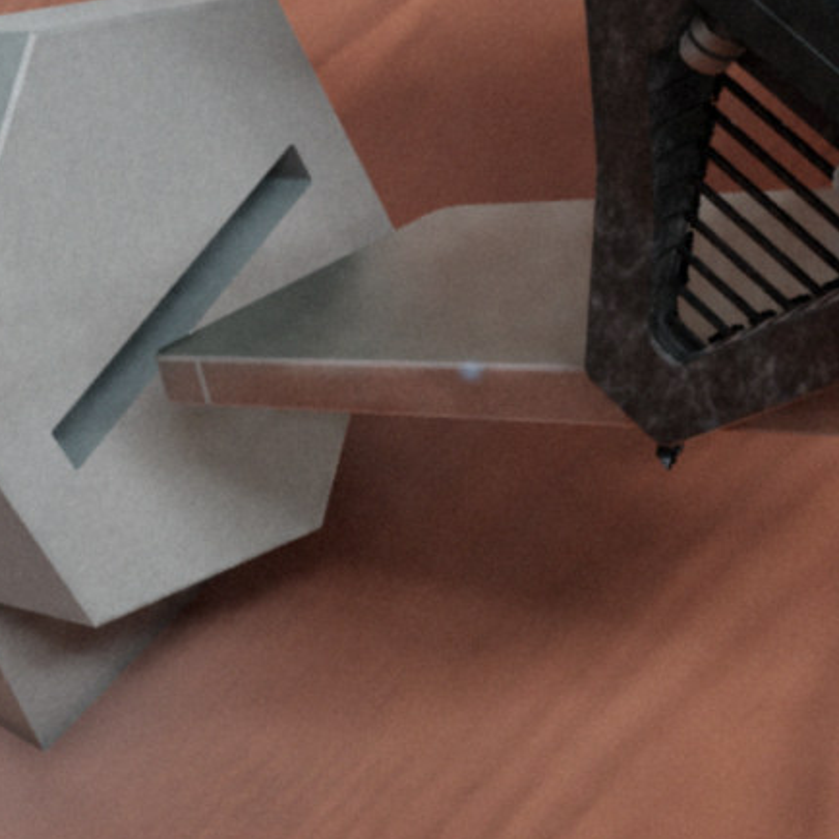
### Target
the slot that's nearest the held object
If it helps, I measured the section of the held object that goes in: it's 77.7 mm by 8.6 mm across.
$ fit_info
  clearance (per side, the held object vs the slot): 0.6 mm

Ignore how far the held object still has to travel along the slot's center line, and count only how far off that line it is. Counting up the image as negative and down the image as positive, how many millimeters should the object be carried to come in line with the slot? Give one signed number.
+2.4 mm

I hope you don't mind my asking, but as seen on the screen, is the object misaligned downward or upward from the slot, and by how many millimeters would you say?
Upward, 2.4 mm

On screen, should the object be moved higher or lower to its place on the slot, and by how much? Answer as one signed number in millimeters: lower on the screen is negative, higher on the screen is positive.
-2.4 mm

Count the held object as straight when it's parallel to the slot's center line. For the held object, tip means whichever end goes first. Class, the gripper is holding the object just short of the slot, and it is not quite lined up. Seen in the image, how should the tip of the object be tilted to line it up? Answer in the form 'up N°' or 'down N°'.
up 4°

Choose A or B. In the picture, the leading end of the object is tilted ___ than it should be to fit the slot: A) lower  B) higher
A

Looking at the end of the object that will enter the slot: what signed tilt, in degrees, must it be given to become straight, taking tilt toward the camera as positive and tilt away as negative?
5°

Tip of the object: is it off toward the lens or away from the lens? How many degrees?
Away from the lens, 5°

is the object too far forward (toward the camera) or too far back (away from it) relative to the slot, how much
too far back, 3.0 mm

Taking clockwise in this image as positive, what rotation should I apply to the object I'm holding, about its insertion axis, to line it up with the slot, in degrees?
-22°

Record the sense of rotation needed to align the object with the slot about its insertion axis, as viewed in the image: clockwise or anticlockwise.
anticlockwise
